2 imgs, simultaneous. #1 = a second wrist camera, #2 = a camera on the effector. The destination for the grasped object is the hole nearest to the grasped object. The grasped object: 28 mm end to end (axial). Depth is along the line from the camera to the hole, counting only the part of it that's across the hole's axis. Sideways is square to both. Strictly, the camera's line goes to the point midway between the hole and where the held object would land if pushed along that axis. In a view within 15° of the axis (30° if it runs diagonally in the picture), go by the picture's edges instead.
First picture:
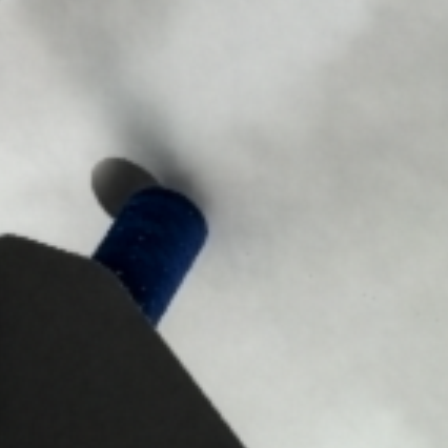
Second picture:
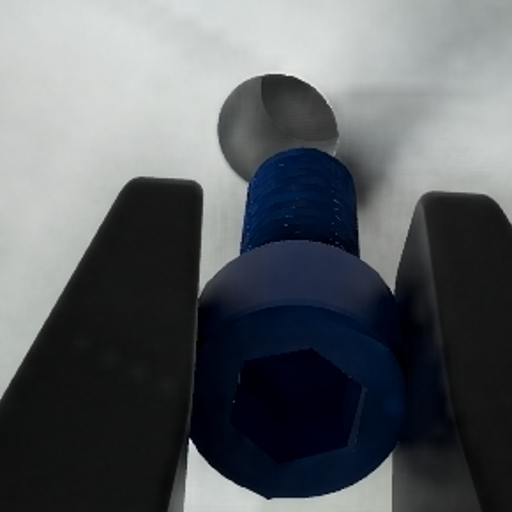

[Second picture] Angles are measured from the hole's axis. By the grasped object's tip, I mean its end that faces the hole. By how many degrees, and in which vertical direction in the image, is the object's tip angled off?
6° up
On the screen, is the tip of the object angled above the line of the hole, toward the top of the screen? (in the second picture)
Yes
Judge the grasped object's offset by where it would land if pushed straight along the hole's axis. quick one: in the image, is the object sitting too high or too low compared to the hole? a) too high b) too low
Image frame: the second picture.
b
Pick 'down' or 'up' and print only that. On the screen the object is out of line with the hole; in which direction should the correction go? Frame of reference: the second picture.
up
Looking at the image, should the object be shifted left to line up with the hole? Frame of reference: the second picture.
Yes
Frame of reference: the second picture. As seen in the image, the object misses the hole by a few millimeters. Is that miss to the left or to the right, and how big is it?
To the right, 2.1 mm
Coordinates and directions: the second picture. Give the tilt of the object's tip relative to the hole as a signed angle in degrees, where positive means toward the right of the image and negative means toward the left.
-11°
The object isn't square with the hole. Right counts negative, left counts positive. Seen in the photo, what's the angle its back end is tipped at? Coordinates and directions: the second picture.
-11°
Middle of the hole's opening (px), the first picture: [130, 197]
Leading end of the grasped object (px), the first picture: [167, 220]
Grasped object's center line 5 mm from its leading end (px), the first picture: [147, 252]
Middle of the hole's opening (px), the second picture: [277, 133]
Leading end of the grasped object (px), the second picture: [302, 194]
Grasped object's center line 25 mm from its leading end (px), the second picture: [296, 374]
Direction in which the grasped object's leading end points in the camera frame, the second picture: [-0.02, -0.36, 0.93]
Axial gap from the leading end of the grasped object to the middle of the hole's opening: 1.2 mm
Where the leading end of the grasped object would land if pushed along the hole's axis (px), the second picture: [305, 189]
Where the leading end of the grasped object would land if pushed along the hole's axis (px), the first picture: [173, 213]
